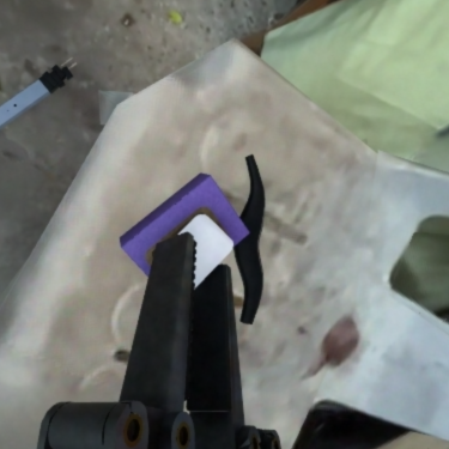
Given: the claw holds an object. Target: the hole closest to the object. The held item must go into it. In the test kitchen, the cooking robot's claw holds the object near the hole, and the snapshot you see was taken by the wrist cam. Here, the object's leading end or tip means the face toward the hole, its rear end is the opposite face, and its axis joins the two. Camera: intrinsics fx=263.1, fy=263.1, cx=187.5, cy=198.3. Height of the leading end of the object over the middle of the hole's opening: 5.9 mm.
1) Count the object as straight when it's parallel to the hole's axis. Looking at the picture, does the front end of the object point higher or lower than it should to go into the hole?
higher

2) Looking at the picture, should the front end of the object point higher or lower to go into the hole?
lower

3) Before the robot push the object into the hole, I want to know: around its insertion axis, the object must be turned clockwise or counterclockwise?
Clockwise

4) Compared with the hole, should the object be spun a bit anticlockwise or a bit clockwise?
clockwise

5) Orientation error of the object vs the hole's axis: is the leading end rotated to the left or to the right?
left

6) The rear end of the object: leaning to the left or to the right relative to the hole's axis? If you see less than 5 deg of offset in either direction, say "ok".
right

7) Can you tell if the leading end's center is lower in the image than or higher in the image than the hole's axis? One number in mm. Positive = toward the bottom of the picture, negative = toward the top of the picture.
-3

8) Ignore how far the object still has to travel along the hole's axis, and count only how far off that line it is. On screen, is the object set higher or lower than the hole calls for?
higher

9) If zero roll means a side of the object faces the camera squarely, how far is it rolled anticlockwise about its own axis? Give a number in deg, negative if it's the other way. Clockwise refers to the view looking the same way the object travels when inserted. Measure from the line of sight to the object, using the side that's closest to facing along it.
9

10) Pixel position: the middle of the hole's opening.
(189, 247)

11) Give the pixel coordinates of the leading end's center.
(187, 246)

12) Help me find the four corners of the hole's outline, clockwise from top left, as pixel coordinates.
(147, 254), (203, 209), (226, 241), (175, 285)

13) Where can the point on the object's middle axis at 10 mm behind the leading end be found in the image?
(195, 256)

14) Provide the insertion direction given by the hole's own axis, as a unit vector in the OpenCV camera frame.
[-0.29, -0.17, 0.94]

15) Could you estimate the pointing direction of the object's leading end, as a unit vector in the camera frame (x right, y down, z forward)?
[-0.42, -0.38, 0.83]

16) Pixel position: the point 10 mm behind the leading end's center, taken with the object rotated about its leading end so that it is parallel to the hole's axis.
(193, 253)

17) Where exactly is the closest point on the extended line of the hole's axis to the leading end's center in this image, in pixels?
(192, 251)

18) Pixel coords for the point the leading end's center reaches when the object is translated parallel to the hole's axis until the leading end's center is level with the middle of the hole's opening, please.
(185, 243)
